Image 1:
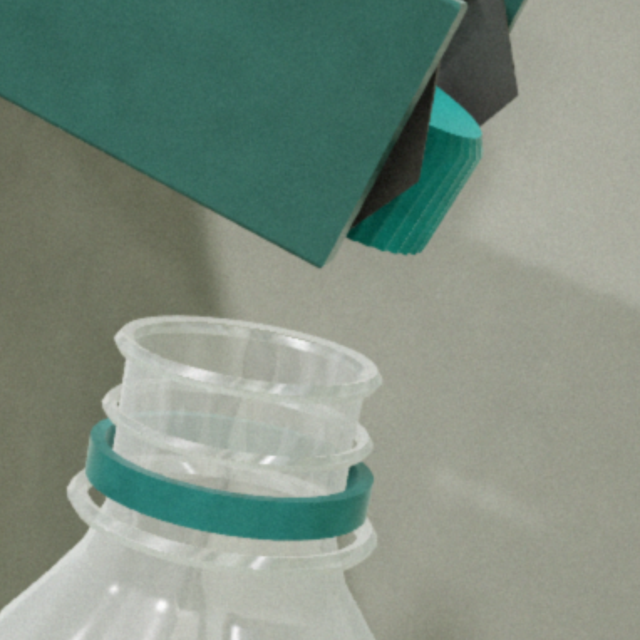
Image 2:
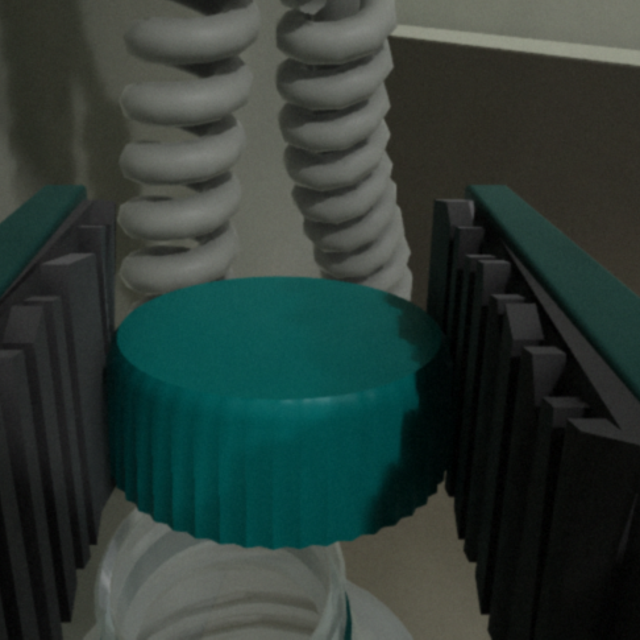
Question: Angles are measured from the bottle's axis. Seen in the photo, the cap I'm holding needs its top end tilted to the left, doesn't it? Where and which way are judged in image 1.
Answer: Yes
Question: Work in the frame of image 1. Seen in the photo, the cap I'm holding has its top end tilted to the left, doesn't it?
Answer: No
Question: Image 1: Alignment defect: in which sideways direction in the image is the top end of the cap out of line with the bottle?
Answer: Right
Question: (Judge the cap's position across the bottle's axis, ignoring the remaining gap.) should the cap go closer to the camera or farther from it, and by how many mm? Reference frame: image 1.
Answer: farther from the camera, 7.1 mm
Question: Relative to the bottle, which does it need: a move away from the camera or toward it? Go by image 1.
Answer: away
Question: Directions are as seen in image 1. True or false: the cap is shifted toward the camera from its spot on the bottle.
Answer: True
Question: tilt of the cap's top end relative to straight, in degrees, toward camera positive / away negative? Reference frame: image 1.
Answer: +7°
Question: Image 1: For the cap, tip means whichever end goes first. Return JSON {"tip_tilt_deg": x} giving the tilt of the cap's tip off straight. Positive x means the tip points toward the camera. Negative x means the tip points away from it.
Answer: {"tip_tilt_deg": -7}
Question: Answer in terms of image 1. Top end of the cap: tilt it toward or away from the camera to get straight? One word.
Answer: away
